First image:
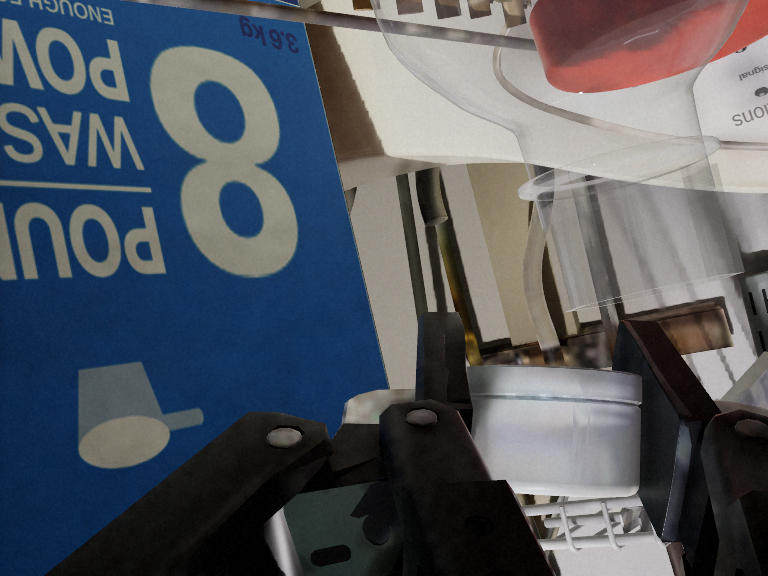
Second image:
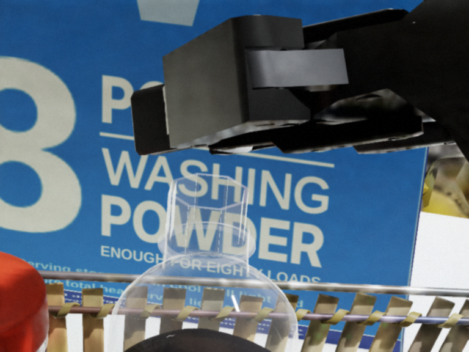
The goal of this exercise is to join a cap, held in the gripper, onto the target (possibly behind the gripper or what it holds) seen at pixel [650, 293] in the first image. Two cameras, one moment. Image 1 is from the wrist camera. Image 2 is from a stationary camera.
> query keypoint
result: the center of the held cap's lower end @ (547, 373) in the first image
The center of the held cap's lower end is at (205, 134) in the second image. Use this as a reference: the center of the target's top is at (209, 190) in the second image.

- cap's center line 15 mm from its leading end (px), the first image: (545, 463)
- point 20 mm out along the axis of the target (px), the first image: (682, 425)
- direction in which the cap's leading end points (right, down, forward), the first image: [0.05, -0.99, 0.16]
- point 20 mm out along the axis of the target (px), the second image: (213, 133)
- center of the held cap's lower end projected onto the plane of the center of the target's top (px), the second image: (204, 158)
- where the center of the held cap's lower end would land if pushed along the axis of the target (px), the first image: (535, 322)

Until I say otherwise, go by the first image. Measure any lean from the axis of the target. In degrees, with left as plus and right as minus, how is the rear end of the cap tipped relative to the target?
+14°

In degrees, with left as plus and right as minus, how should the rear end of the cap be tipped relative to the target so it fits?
-14°

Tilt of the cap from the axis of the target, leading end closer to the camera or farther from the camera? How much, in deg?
farther, 7°

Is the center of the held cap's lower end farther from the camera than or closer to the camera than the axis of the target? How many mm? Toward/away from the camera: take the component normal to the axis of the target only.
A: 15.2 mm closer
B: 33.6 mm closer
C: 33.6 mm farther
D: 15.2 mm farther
D

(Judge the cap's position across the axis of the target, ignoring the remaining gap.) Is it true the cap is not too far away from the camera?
No
